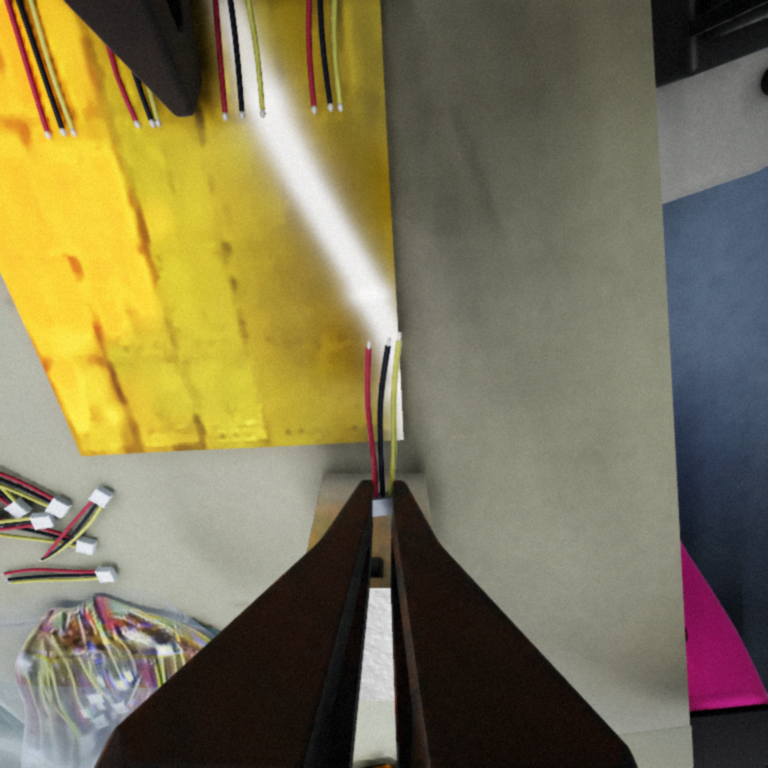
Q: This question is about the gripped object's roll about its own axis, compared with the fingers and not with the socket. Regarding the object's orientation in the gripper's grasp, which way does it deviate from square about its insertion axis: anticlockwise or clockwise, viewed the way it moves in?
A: Anticlockwise
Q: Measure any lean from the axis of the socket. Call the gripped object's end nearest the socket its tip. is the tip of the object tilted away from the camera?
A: yes
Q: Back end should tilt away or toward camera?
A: away
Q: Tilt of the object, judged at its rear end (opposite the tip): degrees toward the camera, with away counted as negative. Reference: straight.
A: 5°
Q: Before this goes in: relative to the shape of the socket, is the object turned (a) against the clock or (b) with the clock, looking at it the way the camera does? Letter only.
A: a
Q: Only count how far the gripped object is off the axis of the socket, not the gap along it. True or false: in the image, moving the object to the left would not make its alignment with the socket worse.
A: True
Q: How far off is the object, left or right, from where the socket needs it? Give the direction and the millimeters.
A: 6.0 mm right
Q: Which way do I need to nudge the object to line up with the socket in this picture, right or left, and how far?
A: Left, 6.0 mm
